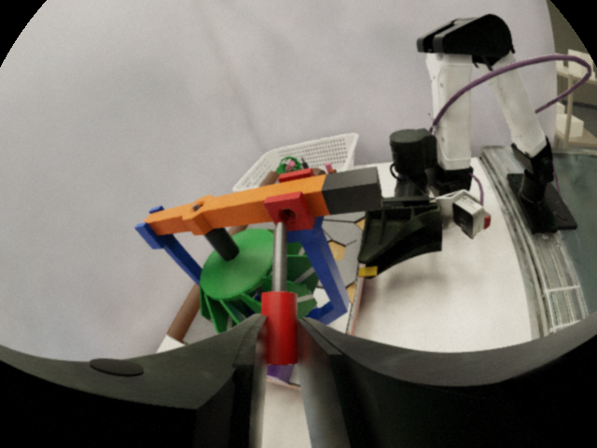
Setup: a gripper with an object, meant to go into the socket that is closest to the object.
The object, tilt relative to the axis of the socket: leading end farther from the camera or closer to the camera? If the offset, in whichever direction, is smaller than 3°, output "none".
Closer
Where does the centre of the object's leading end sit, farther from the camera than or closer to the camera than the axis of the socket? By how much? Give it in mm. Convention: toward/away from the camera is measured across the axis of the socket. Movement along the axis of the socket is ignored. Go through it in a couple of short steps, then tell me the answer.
Leading end at (280, 223), socket at (287, 216)
Gap along the axis ≈ 2.6 mm
Pushed straight in, it lands at (282, 219)
Its miss has a component of 5.2 px farther from the camera
Scale that way ≈ 1.52 px/mm
Offset = 5.2 / 1.52 = 3.4 mm
Answer: Farther, 3.4 mm
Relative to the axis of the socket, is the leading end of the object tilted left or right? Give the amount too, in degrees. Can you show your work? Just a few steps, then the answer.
Leading end at (280, 223)
50 mm back along its center line: (278, 338)
If it were straight, that would be at (235, 324)
The difference has a component of 48.2 px right
At about 2.76 px/mm, that's 48.2 / 2.76 = 17.5 mm
Its rear end leans asin(17.5 / 50) = 20° that way, so its leading end points left
Answer: Left, 20°
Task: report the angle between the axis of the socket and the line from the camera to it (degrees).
46°
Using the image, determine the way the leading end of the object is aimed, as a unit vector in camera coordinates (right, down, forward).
[-0.01, -0.90, 0.44]
